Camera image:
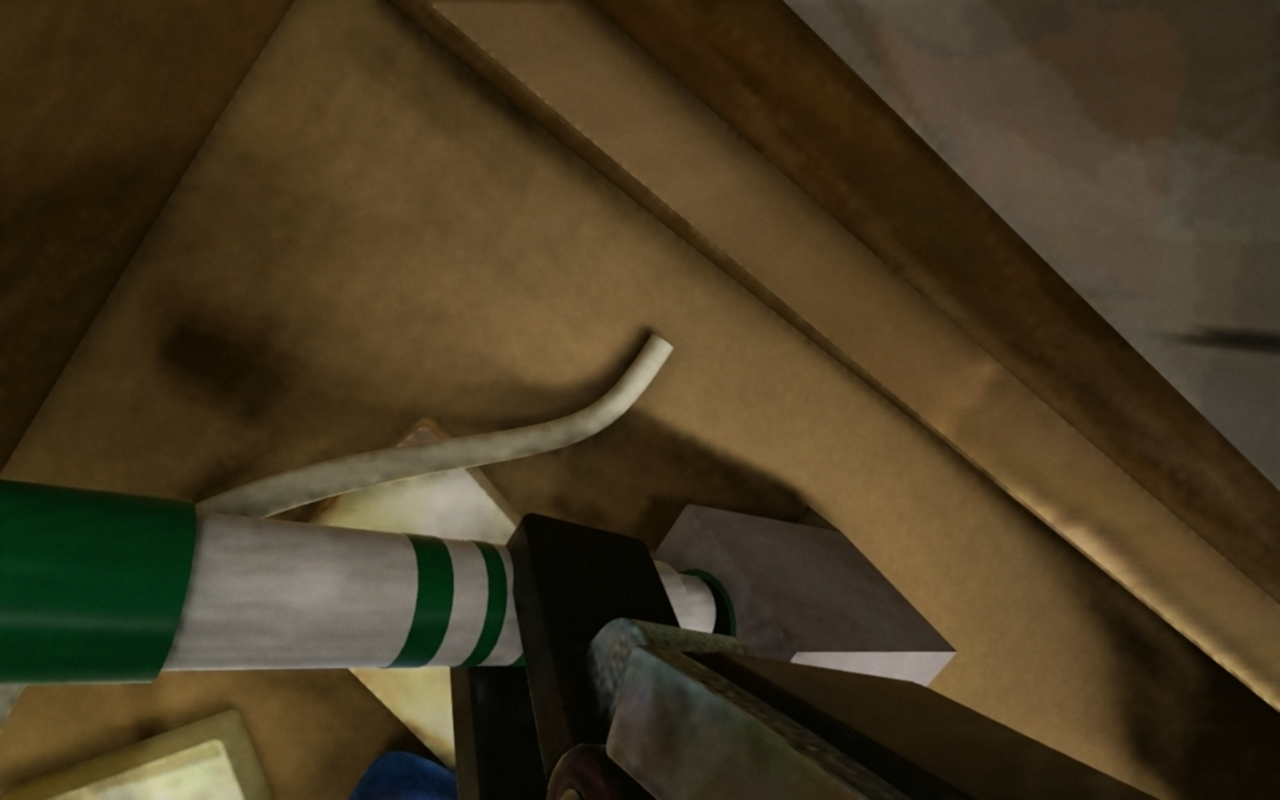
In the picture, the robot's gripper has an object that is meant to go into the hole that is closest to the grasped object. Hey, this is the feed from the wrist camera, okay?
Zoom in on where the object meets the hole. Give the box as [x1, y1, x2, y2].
[260, 250, 810, 800]
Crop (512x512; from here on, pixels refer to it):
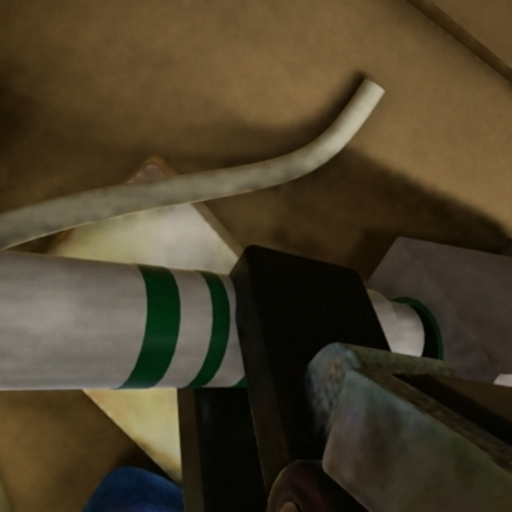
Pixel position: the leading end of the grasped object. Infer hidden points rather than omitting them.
(399, 337)
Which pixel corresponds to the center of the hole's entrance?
(402, 352)
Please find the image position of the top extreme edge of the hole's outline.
(403, 303)
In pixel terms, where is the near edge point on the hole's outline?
(438, 353)
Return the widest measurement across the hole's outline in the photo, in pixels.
100 px
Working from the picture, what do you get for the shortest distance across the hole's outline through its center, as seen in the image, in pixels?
68 px
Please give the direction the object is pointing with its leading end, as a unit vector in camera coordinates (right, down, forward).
[0.75, 0.22, 0.63]
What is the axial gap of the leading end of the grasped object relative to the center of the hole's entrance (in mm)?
2 mm
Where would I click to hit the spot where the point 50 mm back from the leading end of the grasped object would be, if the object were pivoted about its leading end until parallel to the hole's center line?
(165, 326)
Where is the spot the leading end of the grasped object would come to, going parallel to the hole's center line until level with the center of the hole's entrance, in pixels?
(408, 338)
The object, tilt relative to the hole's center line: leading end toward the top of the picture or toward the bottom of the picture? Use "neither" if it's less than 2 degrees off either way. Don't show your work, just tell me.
neither
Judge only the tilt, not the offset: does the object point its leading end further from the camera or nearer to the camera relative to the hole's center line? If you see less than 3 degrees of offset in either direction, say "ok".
ok
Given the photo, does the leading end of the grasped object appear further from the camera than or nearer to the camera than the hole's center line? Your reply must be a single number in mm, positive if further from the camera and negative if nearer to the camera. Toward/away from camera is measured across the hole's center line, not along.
-2
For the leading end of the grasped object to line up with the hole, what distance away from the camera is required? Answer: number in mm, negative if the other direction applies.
+2
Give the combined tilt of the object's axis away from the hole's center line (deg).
0 degrees
